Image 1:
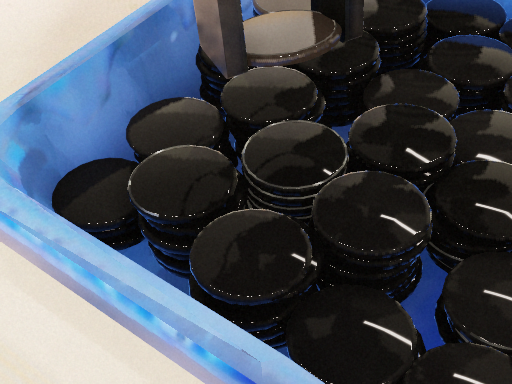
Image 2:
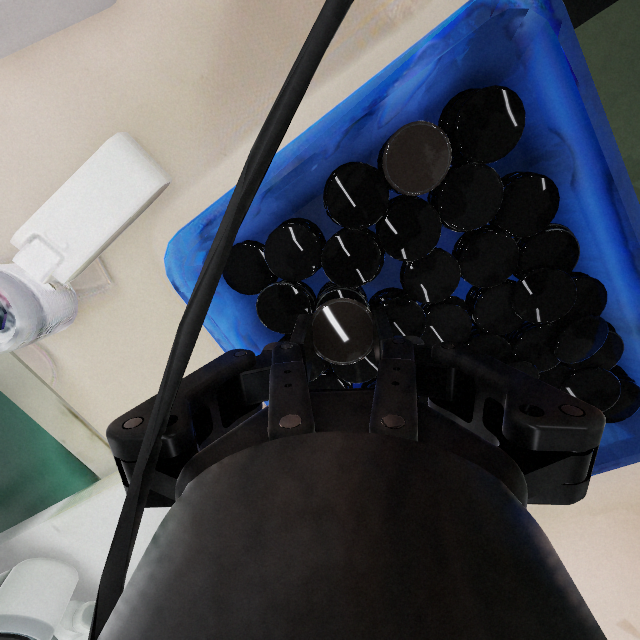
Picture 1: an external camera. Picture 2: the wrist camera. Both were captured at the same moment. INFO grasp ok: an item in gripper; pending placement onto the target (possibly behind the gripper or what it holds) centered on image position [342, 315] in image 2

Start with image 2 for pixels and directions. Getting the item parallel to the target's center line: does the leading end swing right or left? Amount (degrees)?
0°
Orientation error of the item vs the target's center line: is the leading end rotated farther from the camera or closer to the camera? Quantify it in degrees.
farther, 10°
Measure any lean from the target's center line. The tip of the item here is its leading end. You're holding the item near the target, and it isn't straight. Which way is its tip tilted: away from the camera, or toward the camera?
away
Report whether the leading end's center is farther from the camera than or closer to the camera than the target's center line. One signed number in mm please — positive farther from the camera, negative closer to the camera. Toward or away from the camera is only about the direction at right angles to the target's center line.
-5.6
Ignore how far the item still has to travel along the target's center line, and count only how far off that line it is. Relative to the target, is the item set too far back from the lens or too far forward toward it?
Too far forward toward the lens, 5.6 mm.
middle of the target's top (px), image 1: [294, 149]
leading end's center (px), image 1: [281, 41]
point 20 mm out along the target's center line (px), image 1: [292, 101]
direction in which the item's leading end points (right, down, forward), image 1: [0.14, 0.82, 0.56]
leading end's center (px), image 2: [342, 331]
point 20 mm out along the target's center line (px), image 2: [342, 326]
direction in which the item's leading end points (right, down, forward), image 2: [0.06, -0.20, 0.98]
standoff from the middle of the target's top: 39.4 mm
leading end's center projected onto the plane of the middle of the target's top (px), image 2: [341, 306]
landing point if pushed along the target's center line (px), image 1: [286, 140]
